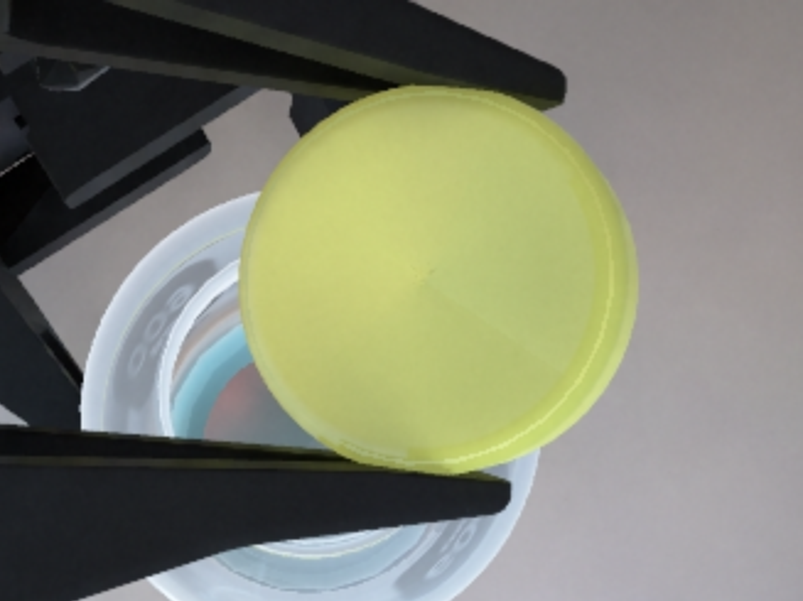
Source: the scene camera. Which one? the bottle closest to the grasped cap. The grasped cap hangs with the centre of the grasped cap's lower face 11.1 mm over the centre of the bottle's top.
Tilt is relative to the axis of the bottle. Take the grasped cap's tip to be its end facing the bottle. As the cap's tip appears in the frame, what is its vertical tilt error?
Tip tilted up
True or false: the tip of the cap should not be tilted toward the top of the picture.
True
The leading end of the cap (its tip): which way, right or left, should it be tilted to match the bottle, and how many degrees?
Left, 14.4°
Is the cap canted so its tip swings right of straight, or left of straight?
Right
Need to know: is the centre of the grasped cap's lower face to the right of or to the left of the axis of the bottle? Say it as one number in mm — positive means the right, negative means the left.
16.2
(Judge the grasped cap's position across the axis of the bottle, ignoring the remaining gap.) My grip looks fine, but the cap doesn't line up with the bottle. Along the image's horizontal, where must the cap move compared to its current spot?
To the left of it.
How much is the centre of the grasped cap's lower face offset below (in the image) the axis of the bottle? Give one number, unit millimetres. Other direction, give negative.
-10.9
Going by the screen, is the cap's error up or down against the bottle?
The error is up on the screen.
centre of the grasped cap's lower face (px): [451, 288]
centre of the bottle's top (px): [310, 391]
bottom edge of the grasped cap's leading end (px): [455, 470]
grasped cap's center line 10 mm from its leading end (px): [436, 283]
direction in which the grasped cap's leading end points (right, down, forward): [0.32, -0.04, 0.94]
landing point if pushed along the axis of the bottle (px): [444, 301]
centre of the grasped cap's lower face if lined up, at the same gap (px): [310, 384]
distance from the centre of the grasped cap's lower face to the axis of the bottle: 19.5 mm
